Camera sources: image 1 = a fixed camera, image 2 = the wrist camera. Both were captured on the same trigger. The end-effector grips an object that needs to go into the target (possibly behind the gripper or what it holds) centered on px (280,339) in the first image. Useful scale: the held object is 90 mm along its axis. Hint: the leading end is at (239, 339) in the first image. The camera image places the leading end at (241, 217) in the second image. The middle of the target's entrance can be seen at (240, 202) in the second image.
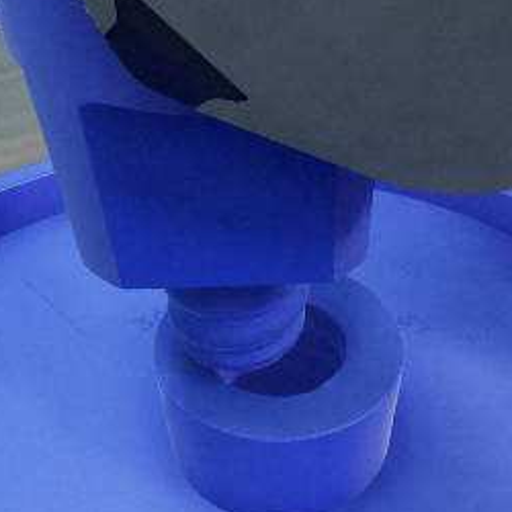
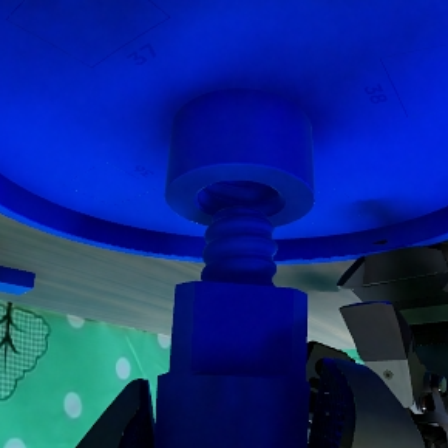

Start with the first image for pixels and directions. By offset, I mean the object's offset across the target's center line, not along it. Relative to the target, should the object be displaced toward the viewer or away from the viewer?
Away from the viewer
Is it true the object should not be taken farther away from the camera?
No
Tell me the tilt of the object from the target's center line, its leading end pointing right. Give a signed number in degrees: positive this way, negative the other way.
+0.4
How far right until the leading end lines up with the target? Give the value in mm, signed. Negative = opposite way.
+7
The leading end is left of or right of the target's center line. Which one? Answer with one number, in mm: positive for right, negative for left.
-7
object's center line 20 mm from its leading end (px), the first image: (230, 242)
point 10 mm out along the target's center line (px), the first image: (279, 296)
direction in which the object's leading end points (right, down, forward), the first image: [-0.09, 0.69, 0.72]
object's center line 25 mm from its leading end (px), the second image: (237, 296)
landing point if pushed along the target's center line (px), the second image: (241, 212)
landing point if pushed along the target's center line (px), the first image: (240, 346)
